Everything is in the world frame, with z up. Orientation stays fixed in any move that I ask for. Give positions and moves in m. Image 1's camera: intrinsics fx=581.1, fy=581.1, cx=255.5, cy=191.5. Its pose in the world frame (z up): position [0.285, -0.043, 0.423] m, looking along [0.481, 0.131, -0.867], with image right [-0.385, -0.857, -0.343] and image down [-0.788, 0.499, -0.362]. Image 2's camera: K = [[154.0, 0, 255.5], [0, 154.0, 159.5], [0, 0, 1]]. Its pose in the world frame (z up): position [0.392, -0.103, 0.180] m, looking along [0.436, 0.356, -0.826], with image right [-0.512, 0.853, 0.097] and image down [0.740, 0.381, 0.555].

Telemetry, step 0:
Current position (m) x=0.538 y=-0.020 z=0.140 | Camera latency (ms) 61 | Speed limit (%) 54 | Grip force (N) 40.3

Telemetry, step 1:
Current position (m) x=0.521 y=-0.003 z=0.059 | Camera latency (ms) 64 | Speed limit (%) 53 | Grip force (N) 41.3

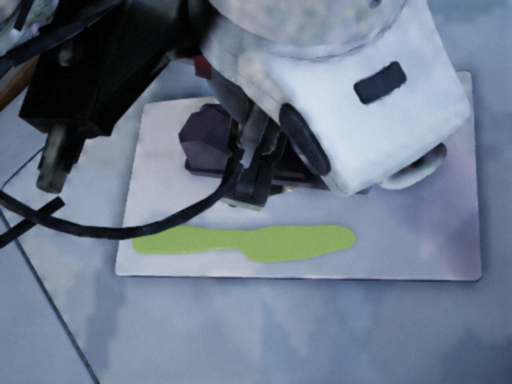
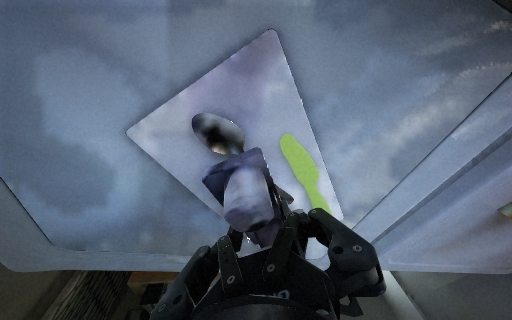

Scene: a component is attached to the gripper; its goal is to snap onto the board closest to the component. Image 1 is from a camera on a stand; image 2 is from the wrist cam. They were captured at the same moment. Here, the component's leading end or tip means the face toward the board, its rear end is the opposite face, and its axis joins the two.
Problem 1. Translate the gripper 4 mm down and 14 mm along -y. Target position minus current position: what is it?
x=0.000 y=-0.014 z=-0.004

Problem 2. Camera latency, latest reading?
64 ms
